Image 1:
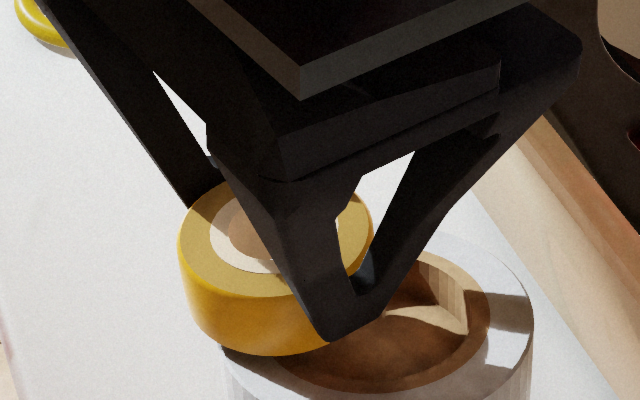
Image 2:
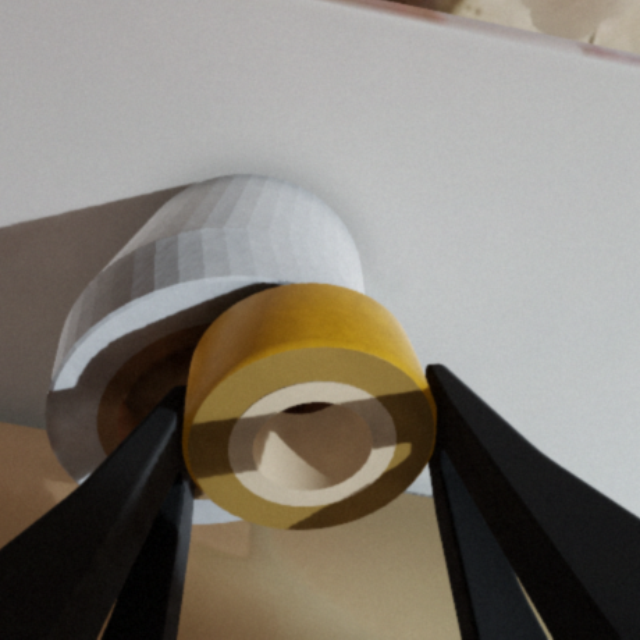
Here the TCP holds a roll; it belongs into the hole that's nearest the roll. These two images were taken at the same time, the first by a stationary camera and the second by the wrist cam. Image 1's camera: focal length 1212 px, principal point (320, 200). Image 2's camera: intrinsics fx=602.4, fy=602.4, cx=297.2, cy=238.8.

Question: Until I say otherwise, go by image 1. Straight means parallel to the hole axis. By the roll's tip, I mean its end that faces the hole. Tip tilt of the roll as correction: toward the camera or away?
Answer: As correction, the tip should be tilted 6.9° toward the camera.

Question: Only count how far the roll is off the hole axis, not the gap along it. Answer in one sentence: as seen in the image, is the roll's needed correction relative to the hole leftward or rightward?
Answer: Its needed correction is rightward.

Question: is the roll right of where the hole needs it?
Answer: no

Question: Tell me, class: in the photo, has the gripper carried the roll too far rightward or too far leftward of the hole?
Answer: It has carried it too far leftward.

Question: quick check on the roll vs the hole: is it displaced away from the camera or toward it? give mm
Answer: away from the camera, 5 mm

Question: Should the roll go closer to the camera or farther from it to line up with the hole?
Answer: Closer

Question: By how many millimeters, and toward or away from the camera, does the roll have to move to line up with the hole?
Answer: 5 mm toward the camera.
